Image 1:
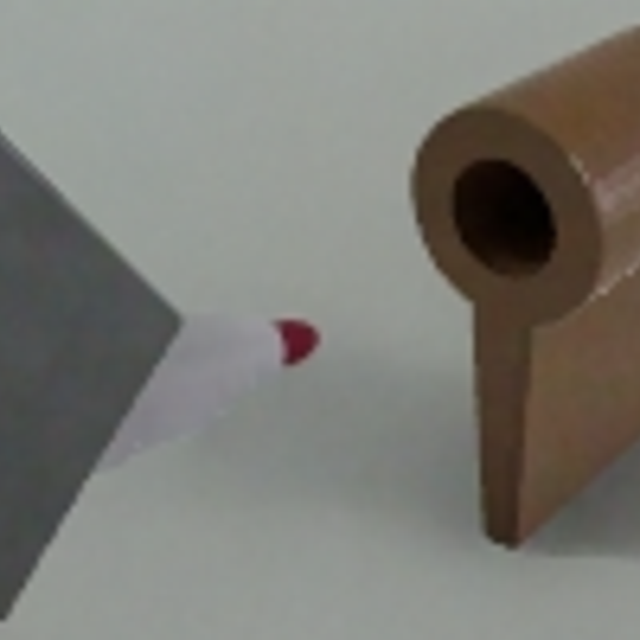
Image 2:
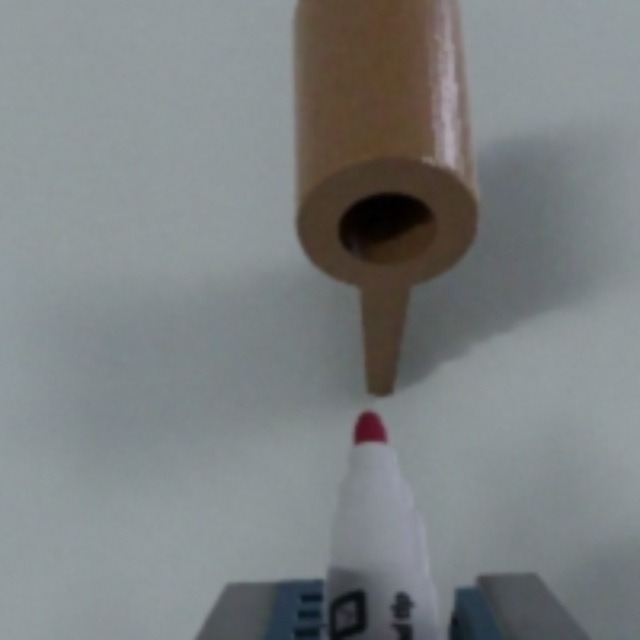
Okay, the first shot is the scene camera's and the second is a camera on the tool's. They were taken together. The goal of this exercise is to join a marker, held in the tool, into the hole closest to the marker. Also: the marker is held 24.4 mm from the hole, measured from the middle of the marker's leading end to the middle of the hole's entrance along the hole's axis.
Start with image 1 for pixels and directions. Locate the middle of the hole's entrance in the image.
[502, 219]
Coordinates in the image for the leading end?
[314, 335]
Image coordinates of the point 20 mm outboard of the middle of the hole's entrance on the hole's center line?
[373, 298]
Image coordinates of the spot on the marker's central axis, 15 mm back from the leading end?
[198, 365]
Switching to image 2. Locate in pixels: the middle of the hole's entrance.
[387, 230]
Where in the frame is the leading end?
[368, 413]
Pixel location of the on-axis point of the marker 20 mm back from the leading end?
[375, 543]
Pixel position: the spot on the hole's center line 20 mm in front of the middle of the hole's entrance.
[395, 367]
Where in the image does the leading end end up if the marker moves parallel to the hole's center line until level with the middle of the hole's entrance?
[361, 247]
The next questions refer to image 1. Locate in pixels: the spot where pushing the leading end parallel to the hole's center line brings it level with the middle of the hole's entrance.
[474, 236]
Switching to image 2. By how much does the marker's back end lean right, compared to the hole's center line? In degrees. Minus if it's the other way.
0.8
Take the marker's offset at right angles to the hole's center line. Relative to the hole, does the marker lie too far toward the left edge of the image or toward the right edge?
It lies too far toward the left edge.
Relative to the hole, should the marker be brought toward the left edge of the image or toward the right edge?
It should be brought toward the right edge.
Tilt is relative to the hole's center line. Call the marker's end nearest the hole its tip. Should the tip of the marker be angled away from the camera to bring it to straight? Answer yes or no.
no
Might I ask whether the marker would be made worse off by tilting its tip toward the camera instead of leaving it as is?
No
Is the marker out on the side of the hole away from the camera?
Yes
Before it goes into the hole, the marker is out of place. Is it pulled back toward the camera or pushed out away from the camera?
Pushed out
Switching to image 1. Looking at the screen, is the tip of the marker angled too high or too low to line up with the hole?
Too low
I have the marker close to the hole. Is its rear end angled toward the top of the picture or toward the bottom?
Top
